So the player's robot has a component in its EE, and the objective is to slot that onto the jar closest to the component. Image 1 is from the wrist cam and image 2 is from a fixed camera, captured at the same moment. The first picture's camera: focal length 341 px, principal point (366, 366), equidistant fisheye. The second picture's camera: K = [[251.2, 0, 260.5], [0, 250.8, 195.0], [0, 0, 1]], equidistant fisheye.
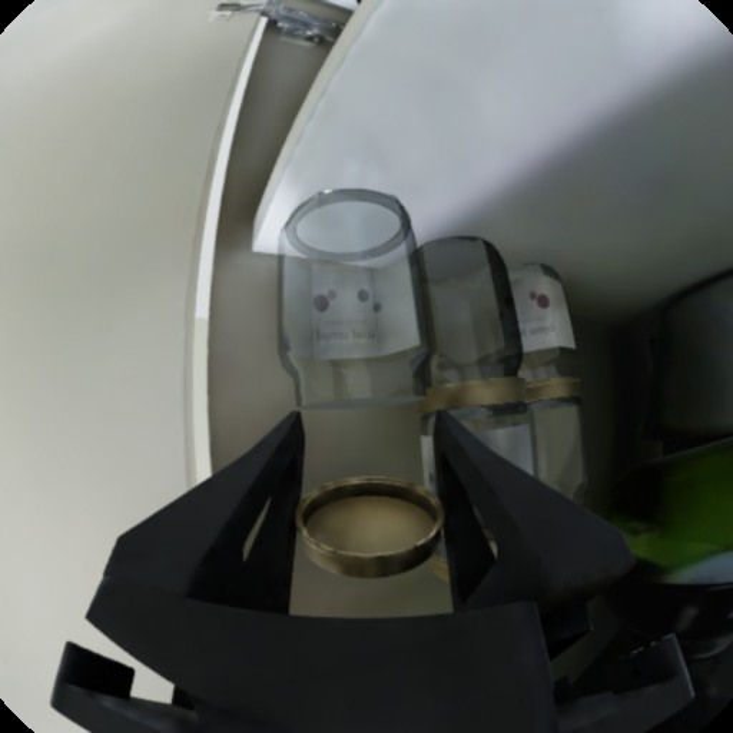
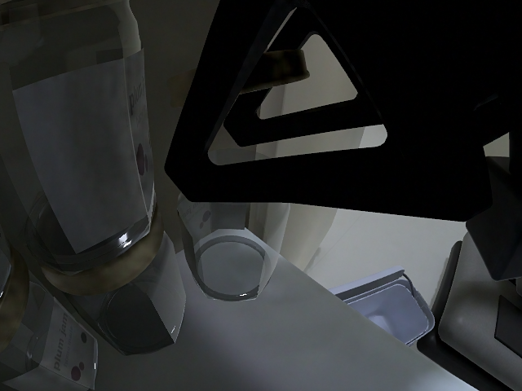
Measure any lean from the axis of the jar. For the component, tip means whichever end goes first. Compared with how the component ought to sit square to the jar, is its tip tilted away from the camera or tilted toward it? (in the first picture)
Toward it

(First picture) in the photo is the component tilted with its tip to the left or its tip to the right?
right

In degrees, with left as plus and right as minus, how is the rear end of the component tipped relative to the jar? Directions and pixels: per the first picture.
+3°
